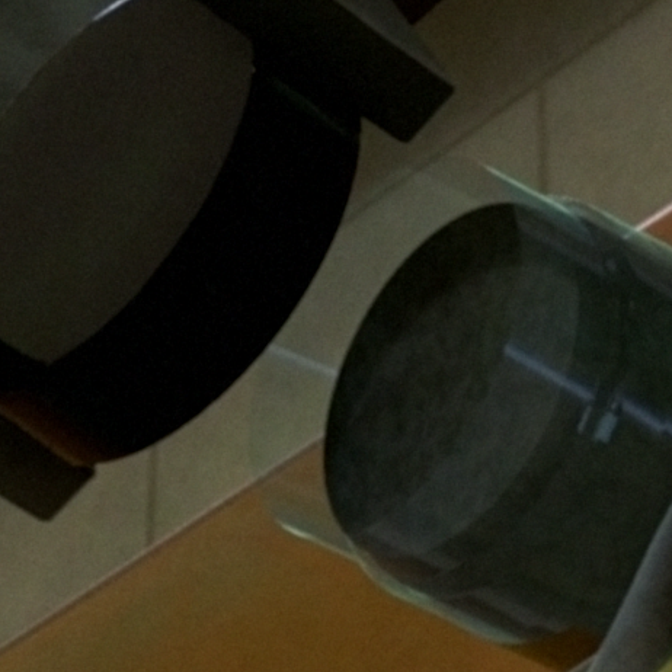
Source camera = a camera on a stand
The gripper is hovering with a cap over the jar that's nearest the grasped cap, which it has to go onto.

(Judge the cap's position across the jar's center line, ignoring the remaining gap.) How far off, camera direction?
4 mm too close to the camera.
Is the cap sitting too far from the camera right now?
No
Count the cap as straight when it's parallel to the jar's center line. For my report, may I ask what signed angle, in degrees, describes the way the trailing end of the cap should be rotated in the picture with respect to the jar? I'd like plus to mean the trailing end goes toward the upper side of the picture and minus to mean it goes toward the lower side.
-8.3°
